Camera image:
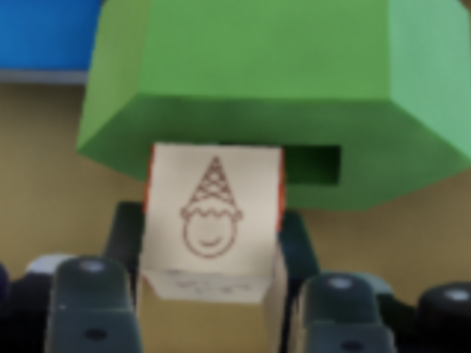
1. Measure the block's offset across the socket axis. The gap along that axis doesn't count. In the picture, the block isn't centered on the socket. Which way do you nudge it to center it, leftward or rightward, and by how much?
Rightward, 11.2 mm
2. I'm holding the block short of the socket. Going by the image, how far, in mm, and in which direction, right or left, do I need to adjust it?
11.2 mm, right
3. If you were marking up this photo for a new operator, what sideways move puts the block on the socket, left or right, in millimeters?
Right, 11.2 mm
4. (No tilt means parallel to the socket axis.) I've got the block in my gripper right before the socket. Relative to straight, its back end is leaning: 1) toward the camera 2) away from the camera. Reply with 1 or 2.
1
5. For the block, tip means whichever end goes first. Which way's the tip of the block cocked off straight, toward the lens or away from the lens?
Away
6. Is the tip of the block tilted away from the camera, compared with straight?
Yes
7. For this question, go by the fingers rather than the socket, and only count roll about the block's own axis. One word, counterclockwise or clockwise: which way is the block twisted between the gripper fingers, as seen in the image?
counterclockwise
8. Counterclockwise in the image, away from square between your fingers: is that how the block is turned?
Yes
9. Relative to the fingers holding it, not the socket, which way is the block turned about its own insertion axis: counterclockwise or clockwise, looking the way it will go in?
Counterclockwise
